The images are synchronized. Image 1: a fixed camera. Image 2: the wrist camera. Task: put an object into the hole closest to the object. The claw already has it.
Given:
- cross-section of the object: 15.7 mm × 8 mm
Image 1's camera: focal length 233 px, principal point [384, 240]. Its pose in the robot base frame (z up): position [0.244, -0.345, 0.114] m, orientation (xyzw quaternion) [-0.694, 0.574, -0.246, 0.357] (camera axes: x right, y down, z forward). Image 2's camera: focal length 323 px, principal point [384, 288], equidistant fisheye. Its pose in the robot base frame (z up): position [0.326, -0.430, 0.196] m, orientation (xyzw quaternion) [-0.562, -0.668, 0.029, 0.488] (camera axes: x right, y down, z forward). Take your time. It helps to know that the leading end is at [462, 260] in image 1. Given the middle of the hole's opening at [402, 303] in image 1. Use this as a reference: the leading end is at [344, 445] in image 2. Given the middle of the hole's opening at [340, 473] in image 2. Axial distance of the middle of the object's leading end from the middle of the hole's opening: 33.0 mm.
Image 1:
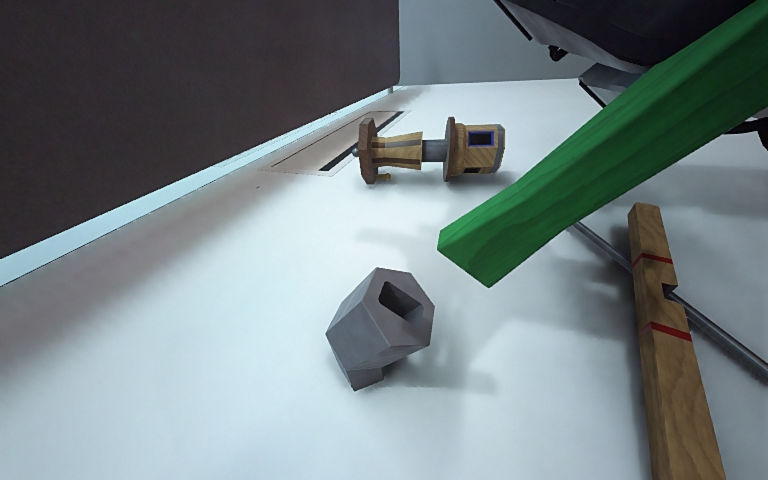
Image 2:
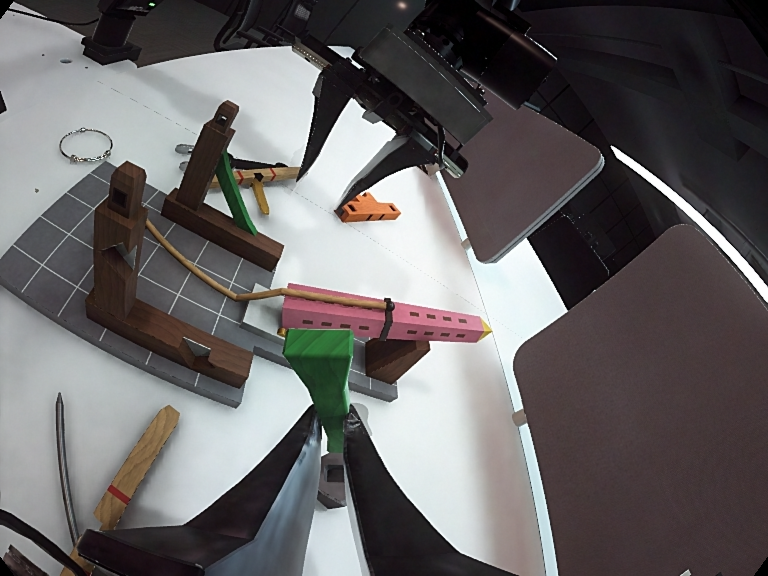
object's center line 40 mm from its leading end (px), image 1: [701, 88]
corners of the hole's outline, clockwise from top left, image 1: [385, 279], [424, 305], [420, 329], [377, 301]
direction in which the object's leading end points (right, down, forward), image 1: [-0.53, 0.58, 0.62]
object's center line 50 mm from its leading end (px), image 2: [333, 403]
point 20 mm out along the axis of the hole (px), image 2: [337, 466]
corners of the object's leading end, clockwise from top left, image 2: [327, 436], [362, 437], [362, 453], [326, 452]
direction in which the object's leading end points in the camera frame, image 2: [-0.03, 0.68, 0.73]
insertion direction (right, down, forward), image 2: [-0.04, 0.69, 0.72]
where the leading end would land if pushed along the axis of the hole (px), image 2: [348, 461]
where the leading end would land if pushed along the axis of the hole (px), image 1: [386, 314]
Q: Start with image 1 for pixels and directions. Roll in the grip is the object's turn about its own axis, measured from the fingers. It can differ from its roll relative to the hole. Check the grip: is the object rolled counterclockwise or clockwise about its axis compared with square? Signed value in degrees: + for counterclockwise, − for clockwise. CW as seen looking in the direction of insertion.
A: -0.8
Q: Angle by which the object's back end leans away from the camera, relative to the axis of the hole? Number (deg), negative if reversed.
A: 0.7
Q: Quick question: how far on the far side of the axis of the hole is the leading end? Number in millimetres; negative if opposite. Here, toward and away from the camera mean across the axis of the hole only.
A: -8
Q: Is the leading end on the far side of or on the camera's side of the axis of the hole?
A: camera's side
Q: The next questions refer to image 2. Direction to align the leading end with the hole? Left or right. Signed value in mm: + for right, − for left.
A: -4
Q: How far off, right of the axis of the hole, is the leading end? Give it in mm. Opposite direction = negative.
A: 4
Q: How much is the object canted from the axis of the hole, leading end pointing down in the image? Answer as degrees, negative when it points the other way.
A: -0.6
